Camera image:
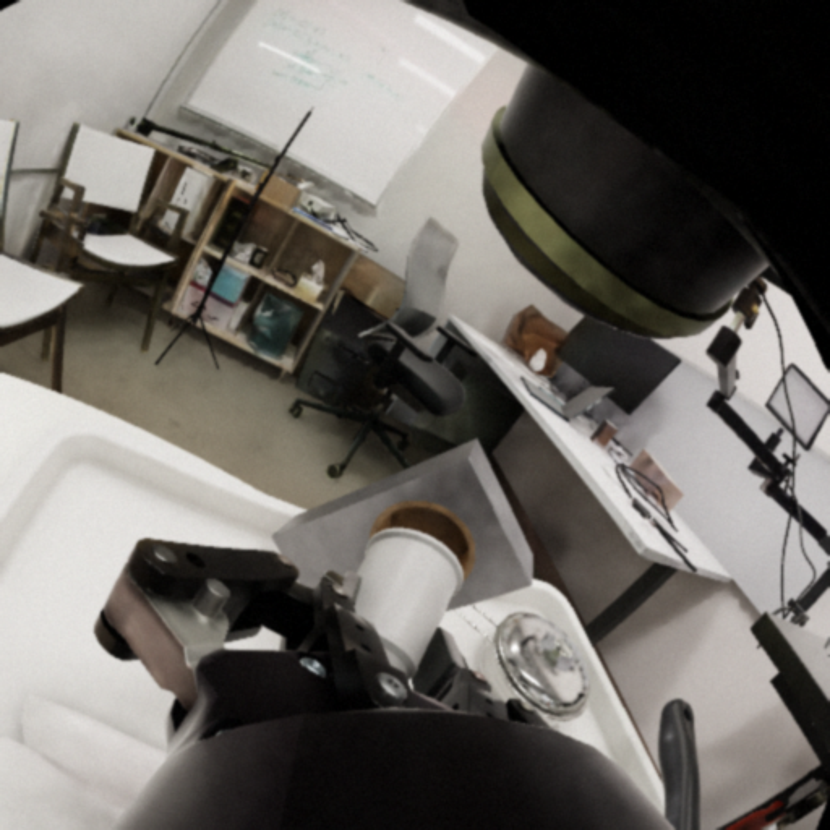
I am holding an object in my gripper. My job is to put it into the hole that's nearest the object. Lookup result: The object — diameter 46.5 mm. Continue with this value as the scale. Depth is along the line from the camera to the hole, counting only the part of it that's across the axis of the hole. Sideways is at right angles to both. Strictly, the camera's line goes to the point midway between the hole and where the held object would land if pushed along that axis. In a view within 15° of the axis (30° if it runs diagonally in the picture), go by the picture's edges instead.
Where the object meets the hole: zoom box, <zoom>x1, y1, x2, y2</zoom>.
<zoom>320, 450, 530, 660</zoom>
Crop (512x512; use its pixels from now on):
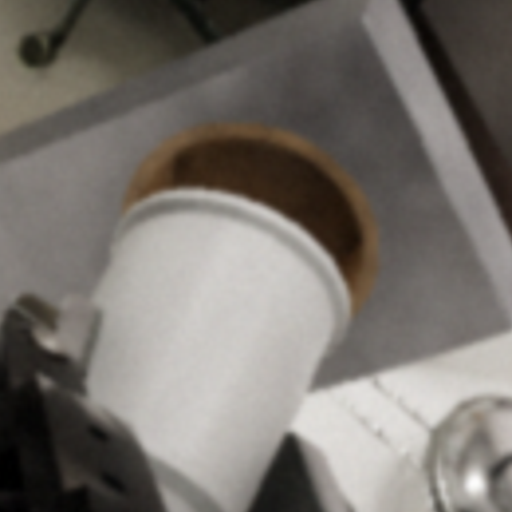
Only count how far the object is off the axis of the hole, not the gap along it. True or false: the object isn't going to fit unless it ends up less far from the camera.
False
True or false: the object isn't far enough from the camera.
True
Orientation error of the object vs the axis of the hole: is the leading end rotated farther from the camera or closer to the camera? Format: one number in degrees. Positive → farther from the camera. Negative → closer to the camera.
-15.8
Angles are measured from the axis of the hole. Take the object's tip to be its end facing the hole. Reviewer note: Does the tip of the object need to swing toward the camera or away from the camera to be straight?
The tip needs to swing 15.8° away from the camera.
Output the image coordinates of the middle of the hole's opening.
(247, 243)
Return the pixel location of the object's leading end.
(230, 282)
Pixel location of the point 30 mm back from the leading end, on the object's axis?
(169, 403)
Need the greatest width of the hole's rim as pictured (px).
233 px
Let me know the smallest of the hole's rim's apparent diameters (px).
194 px
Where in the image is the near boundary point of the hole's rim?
(291, 149)
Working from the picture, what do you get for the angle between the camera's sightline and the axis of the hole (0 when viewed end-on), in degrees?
33.2°
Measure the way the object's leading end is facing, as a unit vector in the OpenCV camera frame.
[0.34, -0.44, 0.83]
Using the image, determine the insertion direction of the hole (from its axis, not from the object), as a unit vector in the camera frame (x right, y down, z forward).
[0.25, -0.21, 0.95]
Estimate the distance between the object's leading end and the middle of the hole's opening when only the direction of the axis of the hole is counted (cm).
1.91 cm
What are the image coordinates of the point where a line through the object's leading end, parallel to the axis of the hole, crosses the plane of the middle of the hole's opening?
(253, 233)
